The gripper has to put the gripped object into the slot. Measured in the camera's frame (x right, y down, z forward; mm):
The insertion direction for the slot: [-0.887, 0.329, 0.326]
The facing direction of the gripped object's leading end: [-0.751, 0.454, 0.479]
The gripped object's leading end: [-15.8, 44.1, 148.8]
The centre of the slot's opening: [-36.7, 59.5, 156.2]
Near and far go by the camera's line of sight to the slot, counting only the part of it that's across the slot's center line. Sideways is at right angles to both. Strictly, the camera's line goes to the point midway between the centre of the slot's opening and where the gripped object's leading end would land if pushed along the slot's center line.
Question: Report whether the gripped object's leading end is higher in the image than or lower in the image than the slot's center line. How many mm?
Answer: higher, 7 mm
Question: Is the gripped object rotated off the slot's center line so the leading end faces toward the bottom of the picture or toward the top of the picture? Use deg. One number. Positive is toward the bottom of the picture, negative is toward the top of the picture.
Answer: 6
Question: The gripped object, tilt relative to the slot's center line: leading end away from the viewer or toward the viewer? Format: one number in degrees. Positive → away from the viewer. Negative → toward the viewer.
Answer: 12
